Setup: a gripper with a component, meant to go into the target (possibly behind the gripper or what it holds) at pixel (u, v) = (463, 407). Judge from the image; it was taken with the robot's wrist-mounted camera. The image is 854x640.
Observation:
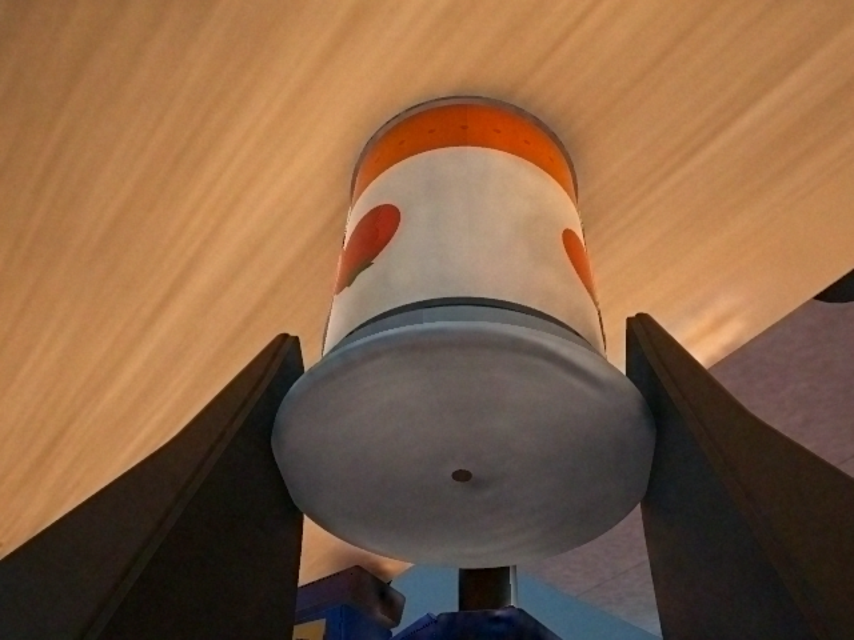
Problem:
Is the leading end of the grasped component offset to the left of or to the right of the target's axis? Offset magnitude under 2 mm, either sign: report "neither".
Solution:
neither
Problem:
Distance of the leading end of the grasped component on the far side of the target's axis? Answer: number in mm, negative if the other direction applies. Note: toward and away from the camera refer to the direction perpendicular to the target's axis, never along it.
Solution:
-12
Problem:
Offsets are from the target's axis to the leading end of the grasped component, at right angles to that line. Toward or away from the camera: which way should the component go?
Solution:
Away from the camera
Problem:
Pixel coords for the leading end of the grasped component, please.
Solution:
(462, 425)
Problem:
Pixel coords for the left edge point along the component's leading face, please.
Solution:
(301, 424)
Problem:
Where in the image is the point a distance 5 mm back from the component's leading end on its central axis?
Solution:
(462, 457)
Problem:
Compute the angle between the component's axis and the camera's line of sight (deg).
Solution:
51 deg
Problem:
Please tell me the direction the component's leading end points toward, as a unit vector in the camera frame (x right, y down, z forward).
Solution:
[0.04, -0.68, 0.73]
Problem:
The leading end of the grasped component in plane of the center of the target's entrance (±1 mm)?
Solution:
no
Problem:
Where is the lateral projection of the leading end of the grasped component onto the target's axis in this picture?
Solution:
(463, 483)
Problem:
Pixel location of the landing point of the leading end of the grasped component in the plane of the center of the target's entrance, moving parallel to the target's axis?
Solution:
(462, 349)
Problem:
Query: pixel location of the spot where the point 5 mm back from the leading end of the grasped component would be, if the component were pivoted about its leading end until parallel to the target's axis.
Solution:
(462, 457)
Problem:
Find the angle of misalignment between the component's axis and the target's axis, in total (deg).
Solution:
0 deg
